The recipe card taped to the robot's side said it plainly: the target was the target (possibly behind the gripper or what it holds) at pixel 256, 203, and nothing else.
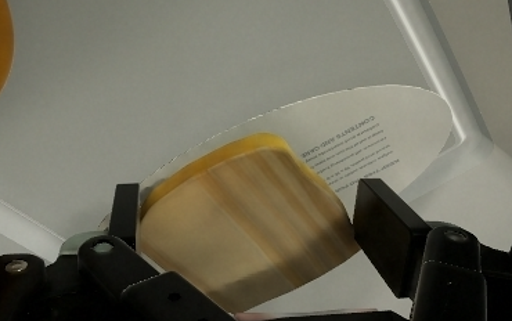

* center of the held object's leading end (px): [245, 224]
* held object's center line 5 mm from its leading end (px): [247, 234]
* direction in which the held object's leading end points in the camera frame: [-0.08, -0.65, 0.75]
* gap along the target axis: 15.0 mm
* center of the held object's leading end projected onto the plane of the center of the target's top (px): [239, 194]
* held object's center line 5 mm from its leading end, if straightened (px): [247, 234]

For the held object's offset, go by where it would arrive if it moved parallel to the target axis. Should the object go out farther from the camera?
Yes

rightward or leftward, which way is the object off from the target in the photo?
leftward

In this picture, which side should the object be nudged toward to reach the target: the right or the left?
It should be nudged toward the right.
